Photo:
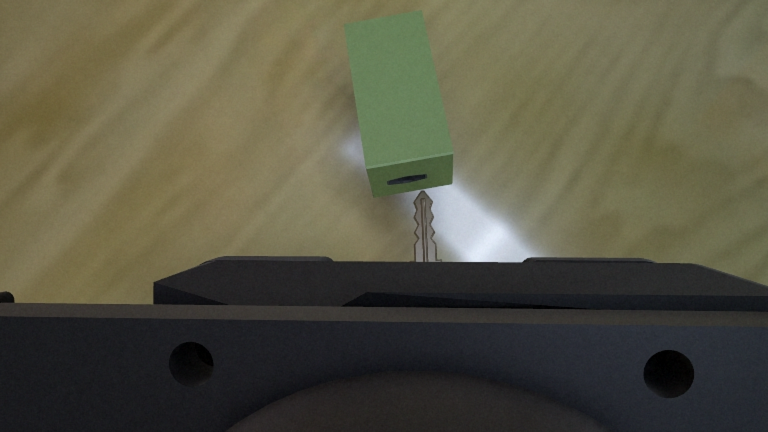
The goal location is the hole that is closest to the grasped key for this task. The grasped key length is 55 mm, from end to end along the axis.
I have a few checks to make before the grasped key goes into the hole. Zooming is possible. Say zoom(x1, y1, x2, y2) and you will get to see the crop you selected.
zoom(370, 150, 500, 280)
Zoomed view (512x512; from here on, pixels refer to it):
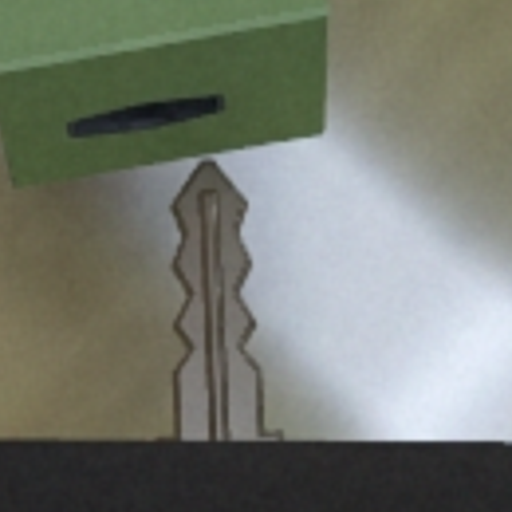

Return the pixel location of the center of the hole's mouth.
[146, 116]

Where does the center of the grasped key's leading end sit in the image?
[207, 161]

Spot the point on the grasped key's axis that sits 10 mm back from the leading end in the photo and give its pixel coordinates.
[214, 311]

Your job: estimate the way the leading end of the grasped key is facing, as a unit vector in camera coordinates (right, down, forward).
[-0.03, -0.96, 0.28]

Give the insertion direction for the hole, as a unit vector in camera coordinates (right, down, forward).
[-0.15, -0.90, 0.41]

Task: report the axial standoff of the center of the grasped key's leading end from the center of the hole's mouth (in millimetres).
2.6

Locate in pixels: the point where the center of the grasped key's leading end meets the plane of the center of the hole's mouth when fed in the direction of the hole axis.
[200, 126]

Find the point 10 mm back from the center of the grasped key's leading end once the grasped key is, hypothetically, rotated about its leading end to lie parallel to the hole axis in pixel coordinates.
[234, 302]

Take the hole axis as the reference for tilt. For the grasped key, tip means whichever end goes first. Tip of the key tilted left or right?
Right

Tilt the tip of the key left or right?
Left

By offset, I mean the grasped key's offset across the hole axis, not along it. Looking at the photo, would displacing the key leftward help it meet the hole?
Yes

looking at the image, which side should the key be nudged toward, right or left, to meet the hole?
left

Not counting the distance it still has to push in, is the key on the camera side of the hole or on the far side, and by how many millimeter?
On the far side, 2.8 mm.

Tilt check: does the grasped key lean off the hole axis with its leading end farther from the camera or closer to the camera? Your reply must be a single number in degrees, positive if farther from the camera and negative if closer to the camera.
-7.2

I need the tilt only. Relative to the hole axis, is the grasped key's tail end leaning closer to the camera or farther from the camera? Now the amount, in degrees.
7.2 degrees farther
